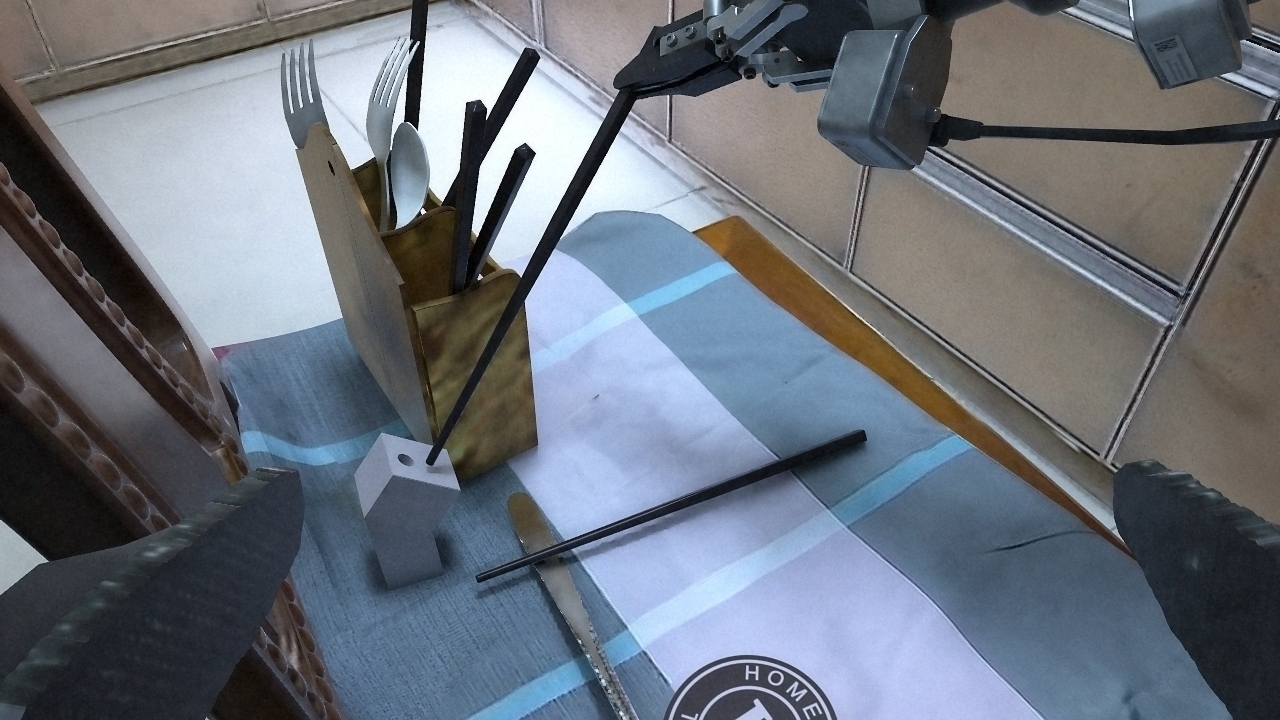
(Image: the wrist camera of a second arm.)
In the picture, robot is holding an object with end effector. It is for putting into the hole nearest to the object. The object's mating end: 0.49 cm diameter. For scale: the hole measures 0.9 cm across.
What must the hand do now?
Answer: Swing the object's tail end 5.4° right and 10.6° to the near side, pivoting on its leading end. Move the object 10.7 mm left and 2.3 mm to the near side. Then guide it straight in.
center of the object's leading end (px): x=428, y=464
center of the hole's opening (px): x=405, y=460
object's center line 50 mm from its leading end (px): x=474, y=380
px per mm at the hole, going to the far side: 1.1
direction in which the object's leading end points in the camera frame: [-0.49, 0.86, 0.17]
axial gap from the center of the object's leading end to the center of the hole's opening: 3.8 mm
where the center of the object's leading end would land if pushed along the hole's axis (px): x=425, y=469
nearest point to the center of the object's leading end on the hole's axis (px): x=409, y=454
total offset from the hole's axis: 10.9 mm
